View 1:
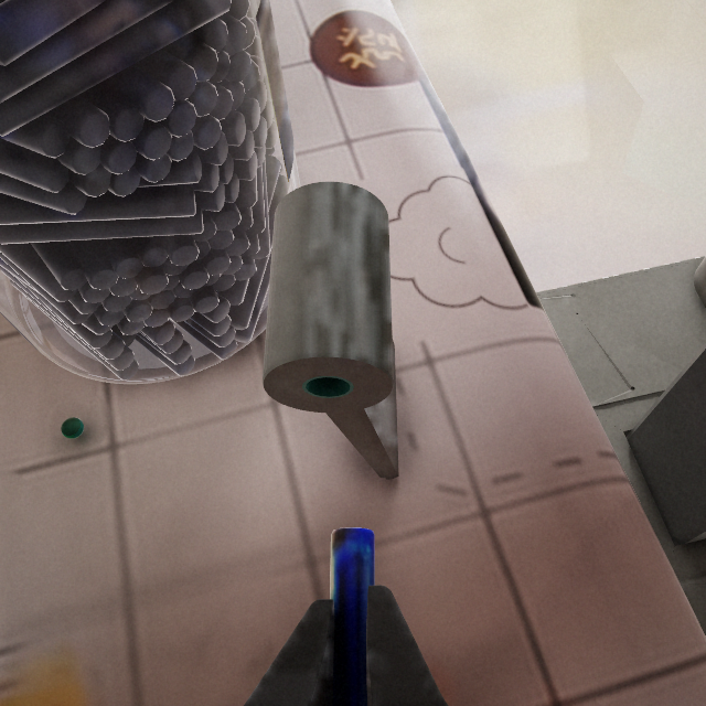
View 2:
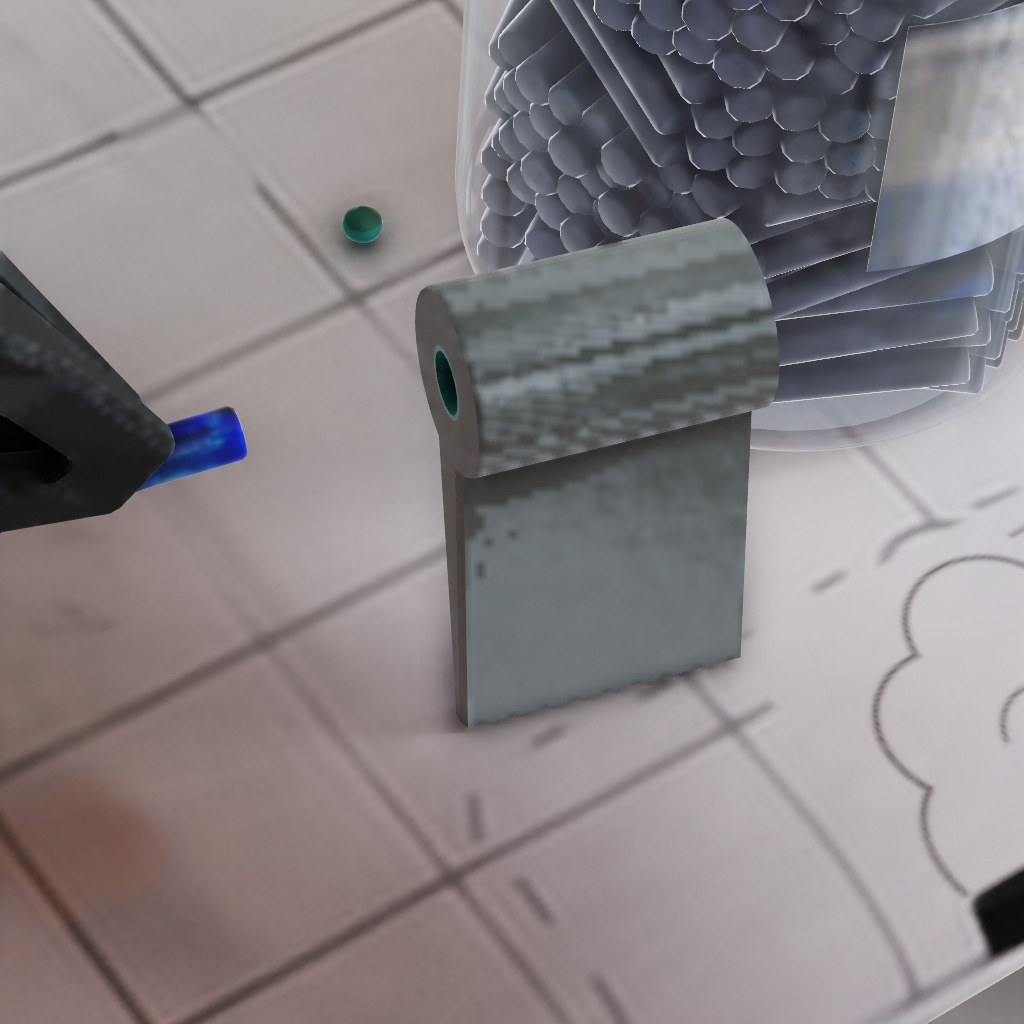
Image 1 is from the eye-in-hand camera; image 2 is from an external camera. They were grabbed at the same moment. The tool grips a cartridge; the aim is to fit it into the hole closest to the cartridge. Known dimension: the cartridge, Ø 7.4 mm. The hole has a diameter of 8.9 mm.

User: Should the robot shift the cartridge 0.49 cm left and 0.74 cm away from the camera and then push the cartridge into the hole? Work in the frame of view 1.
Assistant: No. Tilt the cartridge's rear end 6.0° towards the camera, pivoting on its leading end. Then make that move, and guide it straight in.
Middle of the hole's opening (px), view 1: (328, 387)
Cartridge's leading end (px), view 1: (352, 529)
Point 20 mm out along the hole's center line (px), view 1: (326, 483)
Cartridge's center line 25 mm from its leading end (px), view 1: (352, 693)
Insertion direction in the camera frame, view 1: [0.00, -0.88, 0.48]
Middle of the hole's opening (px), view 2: (446, 383)
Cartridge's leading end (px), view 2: (240, 430)
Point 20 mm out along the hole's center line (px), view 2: (304, 416)
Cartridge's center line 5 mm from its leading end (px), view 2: (203, 441)
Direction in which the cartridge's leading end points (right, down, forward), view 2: [0.94, -0.29, 0.16]
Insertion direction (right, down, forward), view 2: [0.94, -0.23, 0.25]
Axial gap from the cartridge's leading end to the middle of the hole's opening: 3.05 cm
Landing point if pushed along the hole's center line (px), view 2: (461, 378)
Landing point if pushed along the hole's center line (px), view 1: (353, 370)
